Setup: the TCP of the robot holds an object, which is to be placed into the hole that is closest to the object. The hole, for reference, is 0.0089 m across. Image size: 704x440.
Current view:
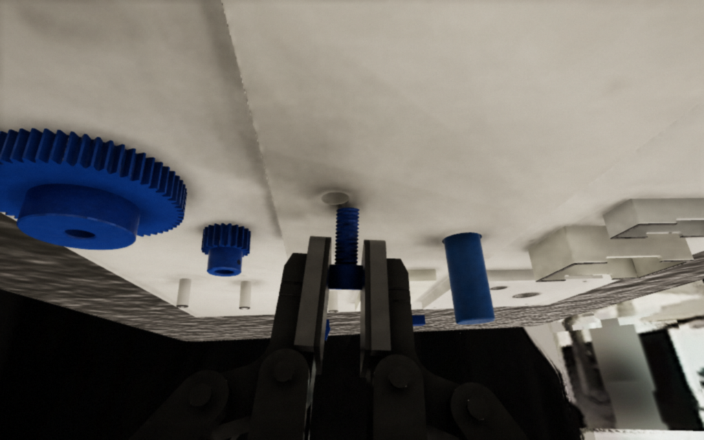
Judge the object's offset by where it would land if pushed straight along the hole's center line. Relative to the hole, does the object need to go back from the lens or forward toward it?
Forward toward the lens, 4 mm.

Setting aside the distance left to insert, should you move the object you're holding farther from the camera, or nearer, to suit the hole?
Nearer

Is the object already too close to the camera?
No

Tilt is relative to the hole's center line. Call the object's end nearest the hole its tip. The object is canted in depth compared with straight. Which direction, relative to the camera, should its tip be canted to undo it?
Away from the camera

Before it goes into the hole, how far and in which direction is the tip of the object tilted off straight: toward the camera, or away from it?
13° toward the camera

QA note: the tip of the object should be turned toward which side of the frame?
Left

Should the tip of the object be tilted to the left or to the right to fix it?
The tip should be tilted to the left.

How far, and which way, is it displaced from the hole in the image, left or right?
4 mm right

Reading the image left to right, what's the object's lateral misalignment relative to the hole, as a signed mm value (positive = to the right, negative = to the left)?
+4 mm
